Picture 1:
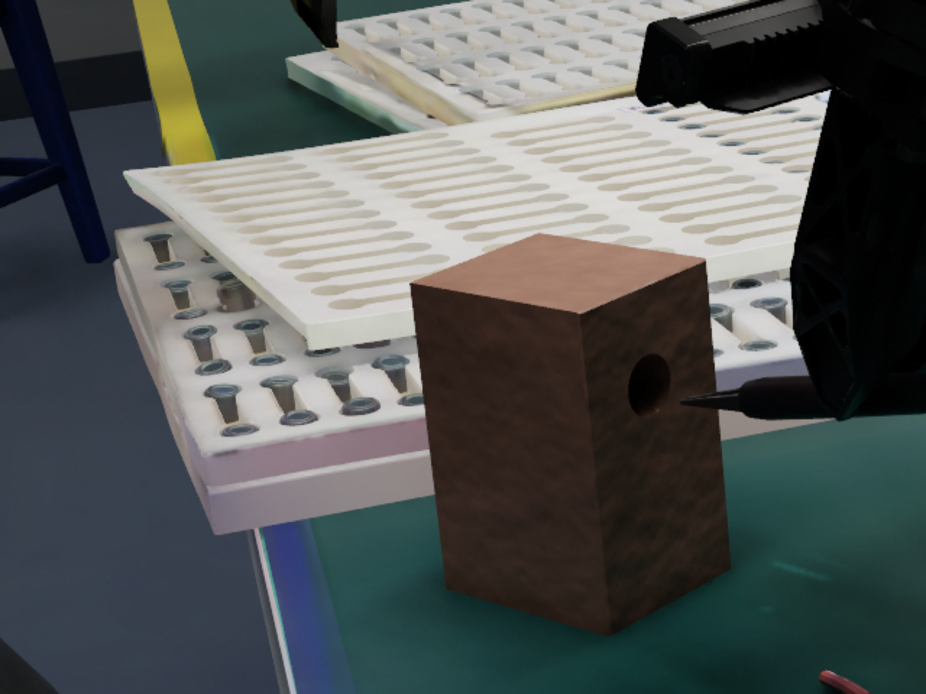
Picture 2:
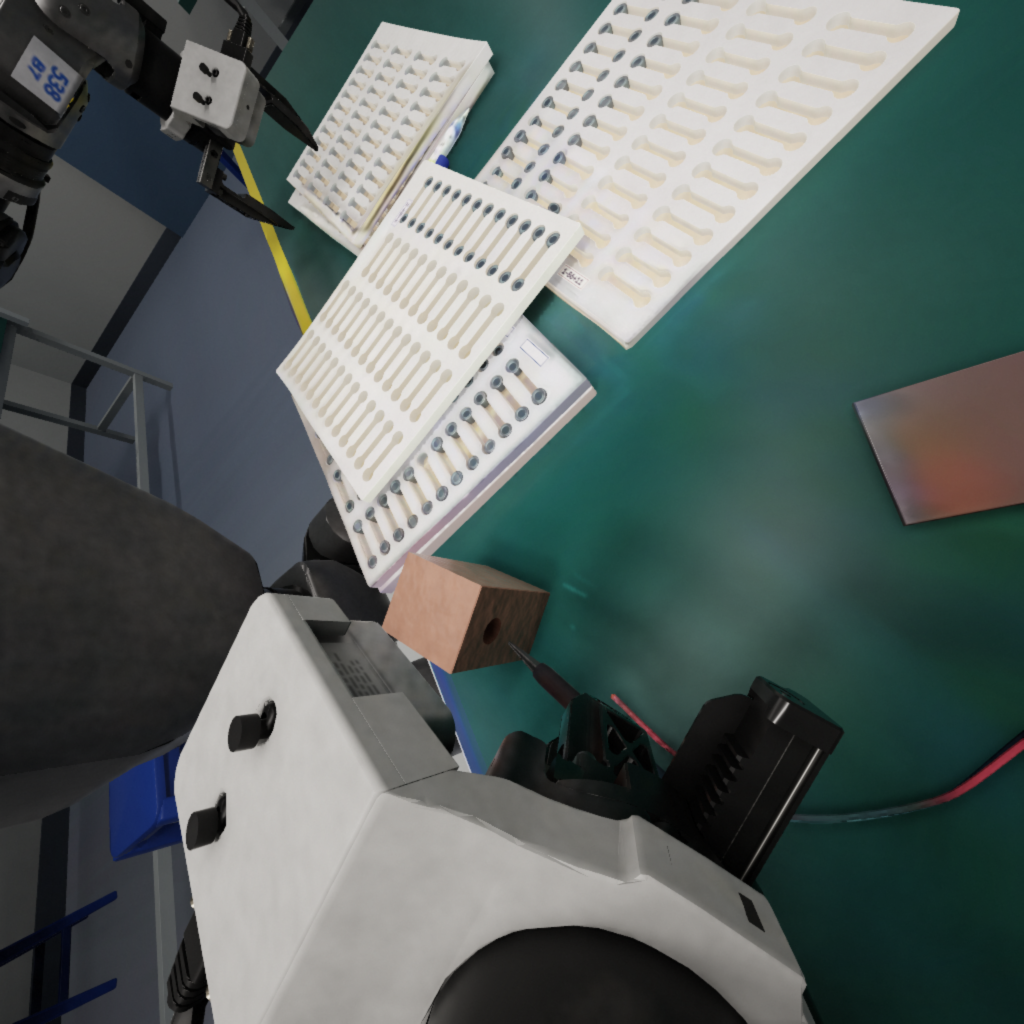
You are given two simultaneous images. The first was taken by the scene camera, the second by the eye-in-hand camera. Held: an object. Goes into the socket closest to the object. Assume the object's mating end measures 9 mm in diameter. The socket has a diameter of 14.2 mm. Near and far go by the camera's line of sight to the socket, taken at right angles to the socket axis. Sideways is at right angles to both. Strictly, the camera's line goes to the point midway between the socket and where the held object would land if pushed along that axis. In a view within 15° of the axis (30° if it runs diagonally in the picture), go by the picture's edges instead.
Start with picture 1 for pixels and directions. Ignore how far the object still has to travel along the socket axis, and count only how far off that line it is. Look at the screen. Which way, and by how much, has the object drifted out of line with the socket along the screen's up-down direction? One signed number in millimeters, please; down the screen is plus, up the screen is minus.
+2.0 mm
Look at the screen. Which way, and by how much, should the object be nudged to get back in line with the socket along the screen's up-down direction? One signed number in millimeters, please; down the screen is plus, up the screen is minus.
-2.0 mm
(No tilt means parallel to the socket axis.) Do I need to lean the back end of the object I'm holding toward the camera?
No.
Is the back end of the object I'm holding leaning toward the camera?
Yes.
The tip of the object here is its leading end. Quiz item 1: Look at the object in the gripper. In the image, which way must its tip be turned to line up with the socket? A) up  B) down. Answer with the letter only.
A
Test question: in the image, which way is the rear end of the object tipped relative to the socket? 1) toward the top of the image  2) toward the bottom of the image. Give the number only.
1
